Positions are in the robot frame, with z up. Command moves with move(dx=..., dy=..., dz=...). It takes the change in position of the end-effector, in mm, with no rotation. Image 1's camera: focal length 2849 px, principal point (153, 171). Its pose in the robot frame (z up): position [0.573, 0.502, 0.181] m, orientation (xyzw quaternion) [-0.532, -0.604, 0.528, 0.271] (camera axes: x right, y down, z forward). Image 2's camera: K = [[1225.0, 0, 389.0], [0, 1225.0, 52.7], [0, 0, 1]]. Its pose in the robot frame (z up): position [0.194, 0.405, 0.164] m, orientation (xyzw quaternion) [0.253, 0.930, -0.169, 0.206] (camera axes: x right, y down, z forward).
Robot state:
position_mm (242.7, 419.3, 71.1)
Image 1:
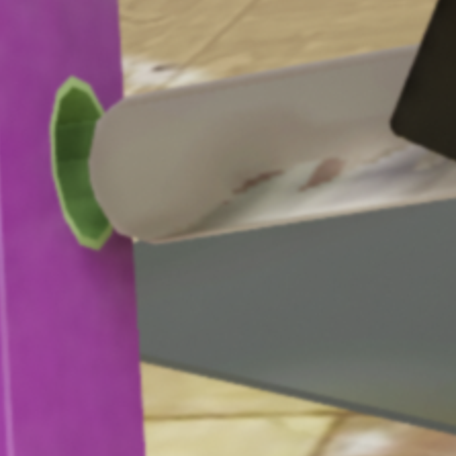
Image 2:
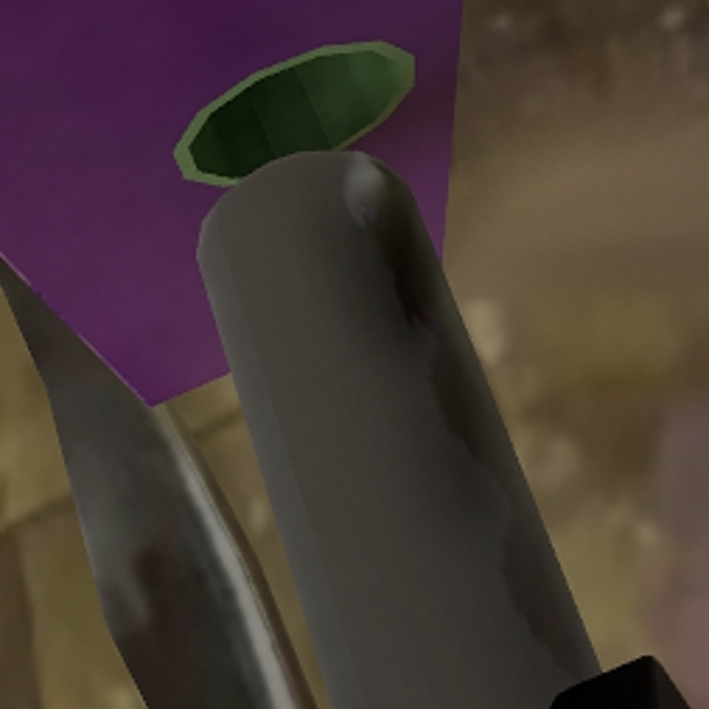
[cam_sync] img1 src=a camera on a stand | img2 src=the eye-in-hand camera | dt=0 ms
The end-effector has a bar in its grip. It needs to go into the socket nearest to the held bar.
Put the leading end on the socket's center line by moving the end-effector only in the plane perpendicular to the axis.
move(dx=-3.6, dy=0.0, dz=0.8)
